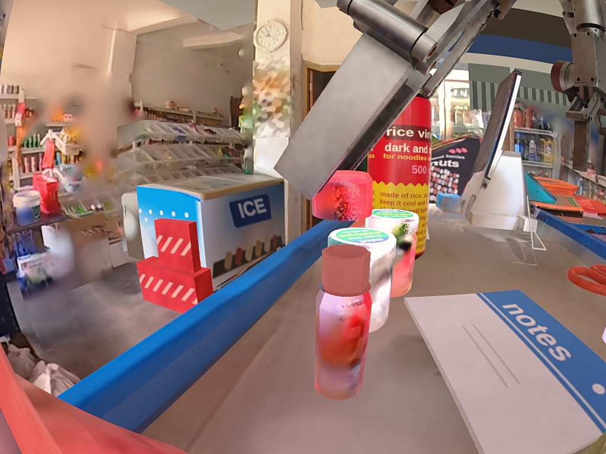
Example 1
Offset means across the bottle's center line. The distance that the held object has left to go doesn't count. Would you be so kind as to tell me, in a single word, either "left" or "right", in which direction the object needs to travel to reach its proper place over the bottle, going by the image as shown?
right
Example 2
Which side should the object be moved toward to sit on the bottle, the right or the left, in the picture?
right
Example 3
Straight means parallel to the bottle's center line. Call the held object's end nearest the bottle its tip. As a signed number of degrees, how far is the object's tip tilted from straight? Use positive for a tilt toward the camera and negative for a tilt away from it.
-4°
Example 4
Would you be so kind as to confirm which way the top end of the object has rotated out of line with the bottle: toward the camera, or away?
Toward
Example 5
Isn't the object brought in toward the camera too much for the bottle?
No
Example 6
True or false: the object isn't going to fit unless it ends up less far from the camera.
True
